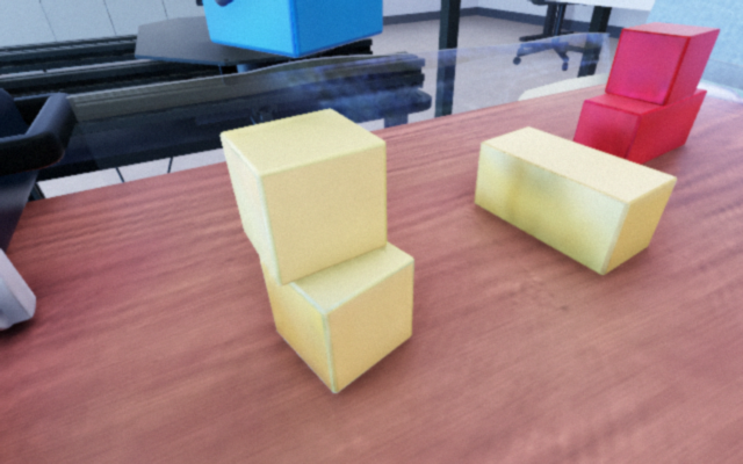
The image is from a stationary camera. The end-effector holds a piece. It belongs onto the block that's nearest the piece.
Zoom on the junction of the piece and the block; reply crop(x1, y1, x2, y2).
crop(190, 0, 480, 290)
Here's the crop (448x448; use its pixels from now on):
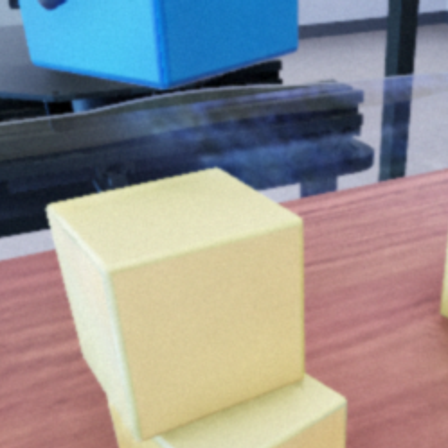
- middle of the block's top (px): (170, 209)
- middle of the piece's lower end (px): (168, 59)
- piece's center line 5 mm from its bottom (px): (164, 22)
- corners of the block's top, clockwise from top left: (41, 202), (218, 165), (309, 216), (101, 272)
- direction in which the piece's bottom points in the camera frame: [0.01, 0.81, 0.59]
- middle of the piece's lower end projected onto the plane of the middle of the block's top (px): (182, 178)
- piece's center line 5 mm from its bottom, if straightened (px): (163, 22)
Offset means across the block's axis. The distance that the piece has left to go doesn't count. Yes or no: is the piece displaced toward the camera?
No
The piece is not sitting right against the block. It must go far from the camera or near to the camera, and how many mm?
Near to the camera, by 13.8 mm.
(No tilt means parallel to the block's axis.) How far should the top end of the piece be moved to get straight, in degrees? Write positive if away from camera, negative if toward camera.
+2°
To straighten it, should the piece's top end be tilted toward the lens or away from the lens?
Away from the lens, 2 degrees.
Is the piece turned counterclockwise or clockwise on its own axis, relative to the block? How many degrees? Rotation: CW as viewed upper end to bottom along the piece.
22° counterclockwise
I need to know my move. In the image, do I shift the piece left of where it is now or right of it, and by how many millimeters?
Left of it, 2.6 mm
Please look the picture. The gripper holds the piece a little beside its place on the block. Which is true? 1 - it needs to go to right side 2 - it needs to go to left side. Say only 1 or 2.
2
